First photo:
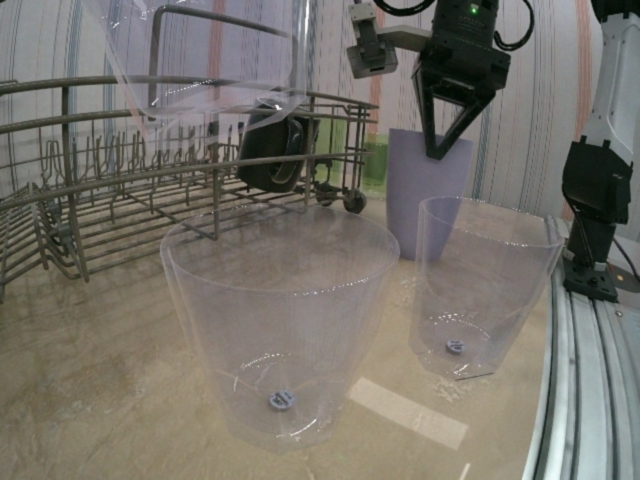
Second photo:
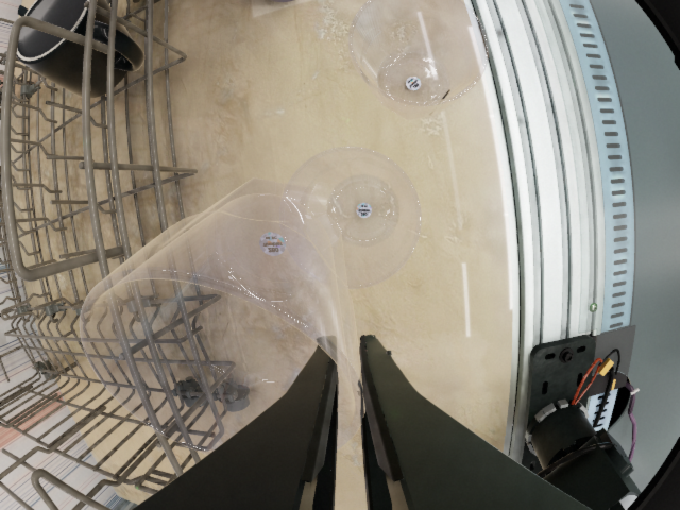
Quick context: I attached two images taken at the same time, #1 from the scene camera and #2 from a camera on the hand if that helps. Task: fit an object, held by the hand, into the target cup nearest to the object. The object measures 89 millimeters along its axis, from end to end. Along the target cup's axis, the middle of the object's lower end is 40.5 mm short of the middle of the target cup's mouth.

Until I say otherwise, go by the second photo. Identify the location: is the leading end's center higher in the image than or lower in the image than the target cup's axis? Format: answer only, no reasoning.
Lower

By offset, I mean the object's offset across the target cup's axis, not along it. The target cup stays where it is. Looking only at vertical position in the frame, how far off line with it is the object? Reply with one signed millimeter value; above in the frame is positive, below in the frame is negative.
-7.3 mm

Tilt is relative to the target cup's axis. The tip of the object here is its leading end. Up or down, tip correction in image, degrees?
Down 20°

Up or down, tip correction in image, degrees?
Down 20°

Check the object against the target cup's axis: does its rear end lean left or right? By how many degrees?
Right, 7 degrees

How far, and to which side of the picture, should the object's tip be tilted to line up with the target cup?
7° to the right
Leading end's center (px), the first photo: [222, 115]
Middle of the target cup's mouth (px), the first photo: [279, 232]
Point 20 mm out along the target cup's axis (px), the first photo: [280, 175]
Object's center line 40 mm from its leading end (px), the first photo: [200, 14]
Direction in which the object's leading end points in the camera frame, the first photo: [0.11, 0.76, 0.63]
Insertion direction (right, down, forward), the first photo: [-0.05, 0.93, 0.36]
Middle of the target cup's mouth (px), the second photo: [347, 218]
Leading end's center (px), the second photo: [273, 240]
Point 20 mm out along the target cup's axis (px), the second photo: [341, 222]
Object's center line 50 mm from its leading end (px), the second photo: [244, 308]
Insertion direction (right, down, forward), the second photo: [0.18, -0.19, 0.97]
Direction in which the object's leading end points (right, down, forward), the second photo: [0.04, -0.51, 0.86]
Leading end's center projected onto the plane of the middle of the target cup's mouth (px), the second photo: [298, 230]
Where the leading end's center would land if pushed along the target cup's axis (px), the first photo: [224, 216]
